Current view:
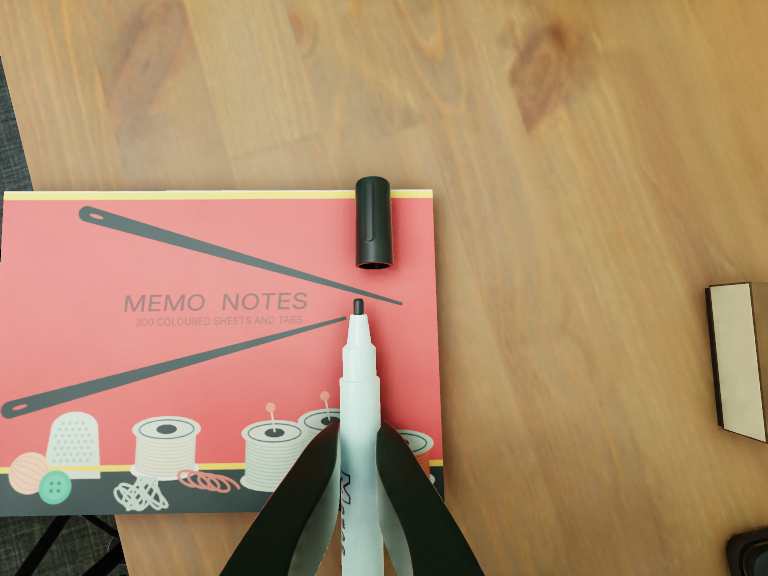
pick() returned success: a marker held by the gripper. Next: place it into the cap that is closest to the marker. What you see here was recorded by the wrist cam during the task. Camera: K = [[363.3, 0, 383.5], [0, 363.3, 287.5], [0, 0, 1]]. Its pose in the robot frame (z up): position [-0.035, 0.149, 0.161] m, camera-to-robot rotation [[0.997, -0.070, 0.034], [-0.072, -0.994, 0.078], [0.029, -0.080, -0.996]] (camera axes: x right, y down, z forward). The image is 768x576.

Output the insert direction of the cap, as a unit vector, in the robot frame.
[0.05, 1.00, -0.06]

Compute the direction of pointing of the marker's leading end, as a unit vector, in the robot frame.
[0.05, 1.00, 0.05]

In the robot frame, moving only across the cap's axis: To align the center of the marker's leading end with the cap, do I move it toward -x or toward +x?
+x

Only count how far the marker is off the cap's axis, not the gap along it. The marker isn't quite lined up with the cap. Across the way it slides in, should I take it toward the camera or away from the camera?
away

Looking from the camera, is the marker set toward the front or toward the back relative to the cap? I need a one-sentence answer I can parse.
It is set toward the front.

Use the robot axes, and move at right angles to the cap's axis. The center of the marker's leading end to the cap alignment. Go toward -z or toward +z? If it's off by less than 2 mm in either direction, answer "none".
-z

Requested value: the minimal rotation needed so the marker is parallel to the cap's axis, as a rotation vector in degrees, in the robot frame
[-6, 0, 0]

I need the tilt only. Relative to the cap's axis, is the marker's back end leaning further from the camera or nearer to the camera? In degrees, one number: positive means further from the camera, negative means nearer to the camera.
+5.9

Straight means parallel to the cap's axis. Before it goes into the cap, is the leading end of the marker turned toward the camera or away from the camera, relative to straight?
toward

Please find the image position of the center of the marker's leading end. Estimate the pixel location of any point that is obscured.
[358, 298]

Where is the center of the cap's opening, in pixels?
[374, 266]

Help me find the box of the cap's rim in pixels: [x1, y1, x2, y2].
[359, 262, 389, 269]

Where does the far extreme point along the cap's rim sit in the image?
[374, 269]

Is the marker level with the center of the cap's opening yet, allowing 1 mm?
no

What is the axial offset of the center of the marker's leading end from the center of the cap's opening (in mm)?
13.6 mm

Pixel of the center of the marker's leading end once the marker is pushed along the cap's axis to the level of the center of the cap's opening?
[358, 262]

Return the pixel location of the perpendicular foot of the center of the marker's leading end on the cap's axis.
[375, 300]

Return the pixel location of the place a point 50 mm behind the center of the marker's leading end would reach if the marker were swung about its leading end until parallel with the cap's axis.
[360, 441]
